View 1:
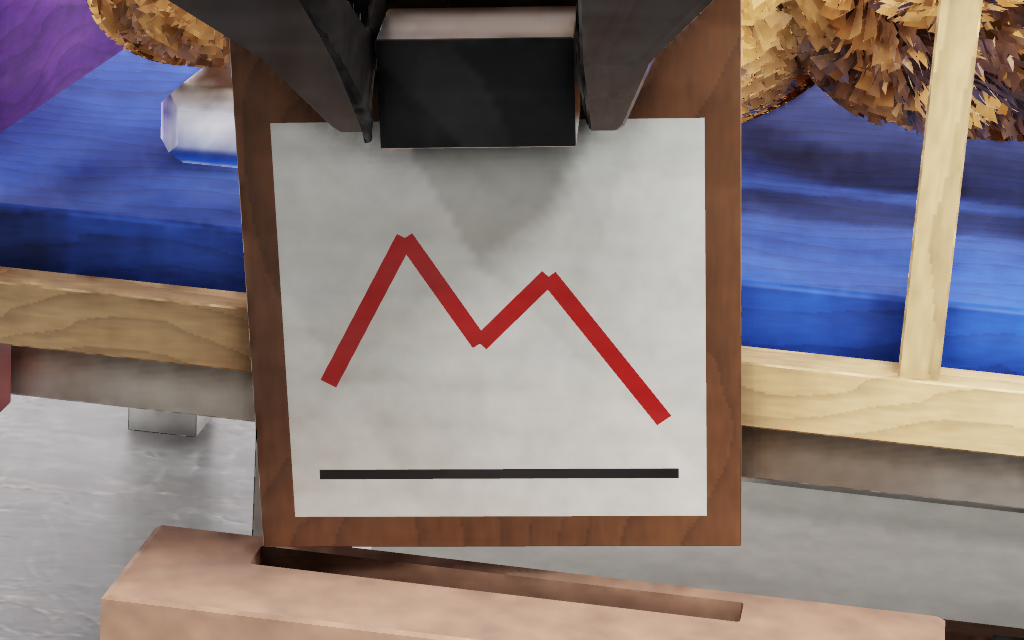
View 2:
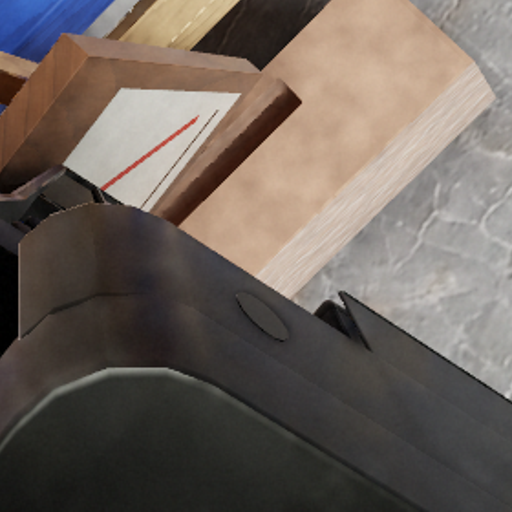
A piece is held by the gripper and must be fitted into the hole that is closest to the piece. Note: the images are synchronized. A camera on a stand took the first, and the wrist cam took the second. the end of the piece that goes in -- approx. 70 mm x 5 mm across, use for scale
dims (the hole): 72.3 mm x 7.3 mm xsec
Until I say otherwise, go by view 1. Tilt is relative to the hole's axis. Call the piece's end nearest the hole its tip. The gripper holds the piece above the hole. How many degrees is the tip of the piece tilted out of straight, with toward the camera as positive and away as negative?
-3.7°

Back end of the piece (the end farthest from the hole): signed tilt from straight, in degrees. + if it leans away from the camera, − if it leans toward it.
-3.7°

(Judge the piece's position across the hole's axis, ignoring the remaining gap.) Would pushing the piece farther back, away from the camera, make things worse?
Yes

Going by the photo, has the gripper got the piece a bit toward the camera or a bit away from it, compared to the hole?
A bit away from the camera, 2.8 mm.

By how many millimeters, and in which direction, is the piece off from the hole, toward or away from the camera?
2.8 mm away from the camera

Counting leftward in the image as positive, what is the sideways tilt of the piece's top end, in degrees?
5.2°

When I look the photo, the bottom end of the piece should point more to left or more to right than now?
left

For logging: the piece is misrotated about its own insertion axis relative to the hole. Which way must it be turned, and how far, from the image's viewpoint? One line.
clockwise 5.5 degrees

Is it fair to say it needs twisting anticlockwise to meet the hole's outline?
No
